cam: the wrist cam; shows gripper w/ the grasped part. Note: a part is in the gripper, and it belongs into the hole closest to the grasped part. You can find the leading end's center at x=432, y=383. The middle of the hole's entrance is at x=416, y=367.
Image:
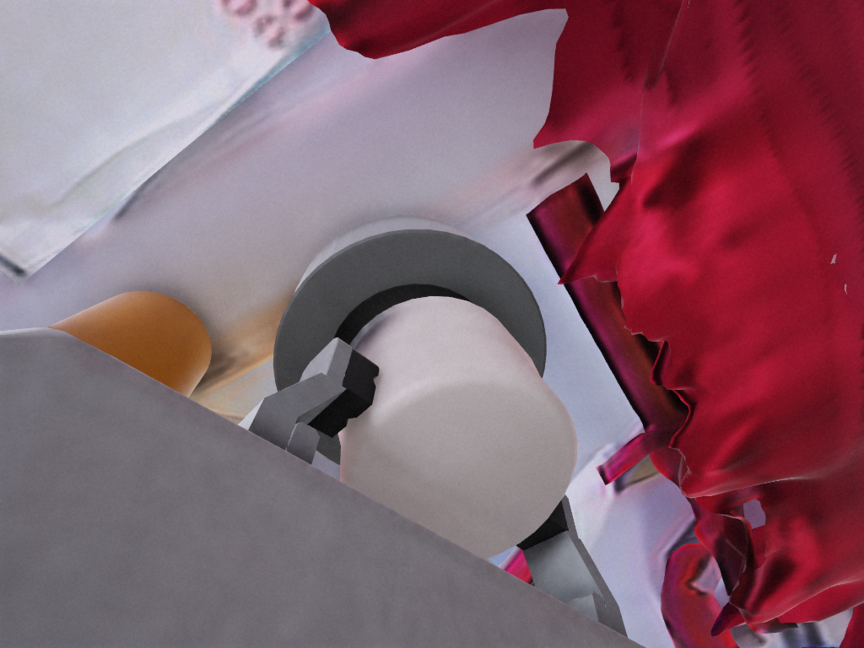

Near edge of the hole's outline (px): x=392, y=287
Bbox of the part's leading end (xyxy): [338, 296, 518, 458]
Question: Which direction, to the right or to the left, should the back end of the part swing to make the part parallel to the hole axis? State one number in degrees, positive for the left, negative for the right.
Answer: +1
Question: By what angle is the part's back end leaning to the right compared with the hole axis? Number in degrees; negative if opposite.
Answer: +1
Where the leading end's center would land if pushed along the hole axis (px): x=425, y=362
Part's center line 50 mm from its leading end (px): x=461, y=469
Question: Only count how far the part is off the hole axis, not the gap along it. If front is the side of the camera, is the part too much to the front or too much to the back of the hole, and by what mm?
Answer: Too much to the front, 1.1 mm.
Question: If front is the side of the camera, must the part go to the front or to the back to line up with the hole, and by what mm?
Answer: To the back, 1.1 mm.
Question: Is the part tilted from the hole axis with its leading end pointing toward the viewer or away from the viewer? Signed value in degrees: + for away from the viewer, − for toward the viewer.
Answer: -2
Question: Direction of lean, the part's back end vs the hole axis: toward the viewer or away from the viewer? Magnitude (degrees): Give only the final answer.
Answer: Away, 2°
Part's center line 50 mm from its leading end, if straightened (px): x=457, y=465
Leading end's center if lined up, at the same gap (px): x=421, y=389
